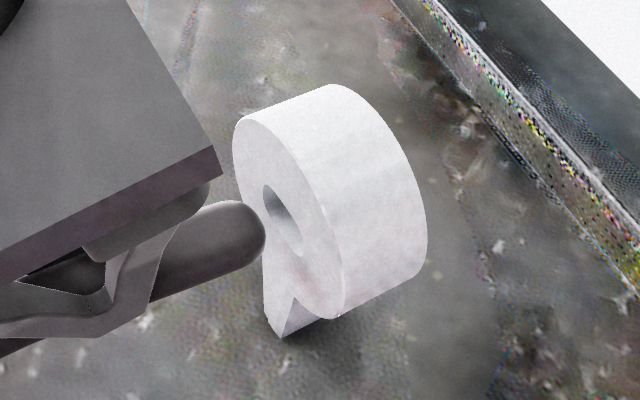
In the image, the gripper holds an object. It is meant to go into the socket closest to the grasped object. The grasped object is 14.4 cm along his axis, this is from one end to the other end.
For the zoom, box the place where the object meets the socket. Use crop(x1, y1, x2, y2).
crop(60, 80, 380, 400)
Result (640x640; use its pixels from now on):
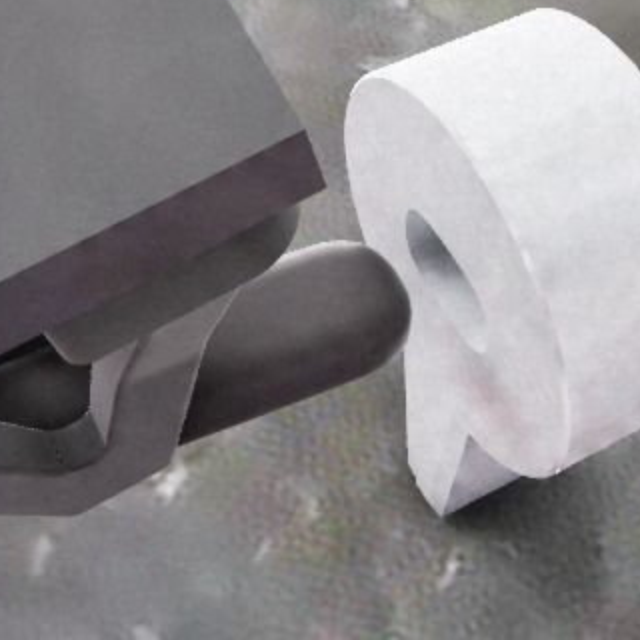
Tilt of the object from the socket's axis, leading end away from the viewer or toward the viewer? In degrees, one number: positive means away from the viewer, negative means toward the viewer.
1
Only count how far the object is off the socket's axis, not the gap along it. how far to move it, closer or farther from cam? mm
closer, 2.3 mm
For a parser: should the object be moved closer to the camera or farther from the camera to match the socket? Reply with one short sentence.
It should be moved closer to the camera.
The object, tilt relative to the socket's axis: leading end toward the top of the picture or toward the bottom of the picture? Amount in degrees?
Down, 3°
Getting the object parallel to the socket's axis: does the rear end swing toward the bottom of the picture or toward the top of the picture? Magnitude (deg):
Down, 3°
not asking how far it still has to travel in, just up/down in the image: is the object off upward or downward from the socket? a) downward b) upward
b
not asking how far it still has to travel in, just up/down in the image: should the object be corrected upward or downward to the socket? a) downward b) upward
a
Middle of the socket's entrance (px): (445, 280)
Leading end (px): (400, 287)
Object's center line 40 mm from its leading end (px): (108, 396)
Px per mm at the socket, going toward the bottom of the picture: 7.5
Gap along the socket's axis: 5.4 mm
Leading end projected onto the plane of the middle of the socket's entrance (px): (435, 271)
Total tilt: 4°
